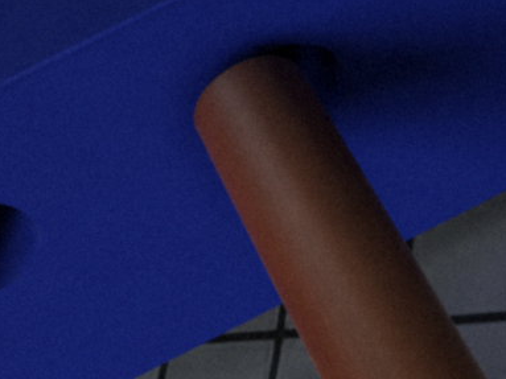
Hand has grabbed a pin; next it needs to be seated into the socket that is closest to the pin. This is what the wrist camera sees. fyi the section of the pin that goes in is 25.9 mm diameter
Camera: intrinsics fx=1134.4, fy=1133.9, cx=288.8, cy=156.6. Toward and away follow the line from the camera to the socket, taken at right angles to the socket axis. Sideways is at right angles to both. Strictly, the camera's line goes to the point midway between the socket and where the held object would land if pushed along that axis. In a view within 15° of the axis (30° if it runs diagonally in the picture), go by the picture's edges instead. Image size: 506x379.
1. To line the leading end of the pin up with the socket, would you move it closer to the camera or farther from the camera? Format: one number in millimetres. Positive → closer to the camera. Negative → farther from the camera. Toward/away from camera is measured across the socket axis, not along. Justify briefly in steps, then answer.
Leading end at (248, 98), socket at (285, 96)
Gap along the axis ≈ 3.0 mm
Pushed straight in, it lands at (243, 90)
Its miss has a component of 25.3 px closer to the camera
Scale that way ≈ 3.34 px/mm
Offset = 25.3 / 3.34 = 7.6 mm
Answer: -7.6
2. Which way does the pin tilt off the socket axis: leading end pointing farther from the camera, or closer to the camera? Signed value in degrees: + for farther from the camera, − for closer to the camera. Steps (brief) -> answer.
If it were straight, the pin would be seen about 43° from end-on
It's seen about 51° from end-on
Its tail end leans 51 - 43 = 8° farther from the camera, so its leading end points closer to the camera
Answer: -8
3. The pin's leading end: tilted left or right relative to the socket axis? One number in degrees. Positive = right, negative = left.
-1
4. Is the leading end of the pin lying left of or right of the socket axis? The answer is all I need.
left
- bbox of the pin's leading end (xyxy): [191, 53, 303, 141]
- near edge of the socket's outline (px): (263, 53)
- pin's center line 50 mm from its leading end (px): (347, 277)
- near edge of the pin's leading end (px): (228, 63)
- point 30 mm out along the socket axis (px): (336, 184)
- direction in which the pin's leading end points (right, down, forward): [-0.40, -0.71, 0.58]
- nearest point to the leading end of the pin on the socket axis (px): (290, 104)
